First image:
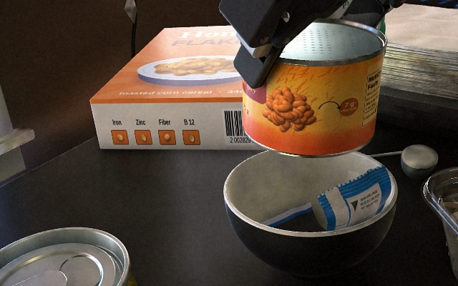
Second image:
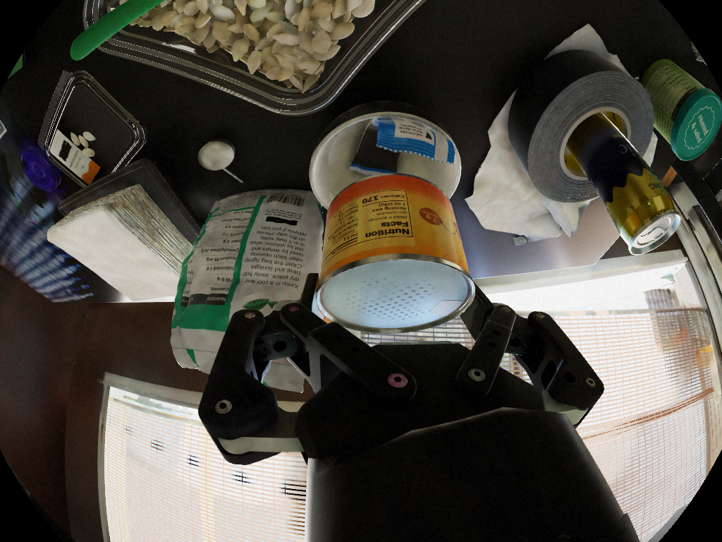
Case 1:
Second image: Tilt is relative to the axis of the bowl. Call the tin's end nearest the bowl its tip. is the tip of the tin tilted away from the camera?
yes
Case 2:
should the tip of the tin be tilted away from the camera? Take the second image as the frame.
no
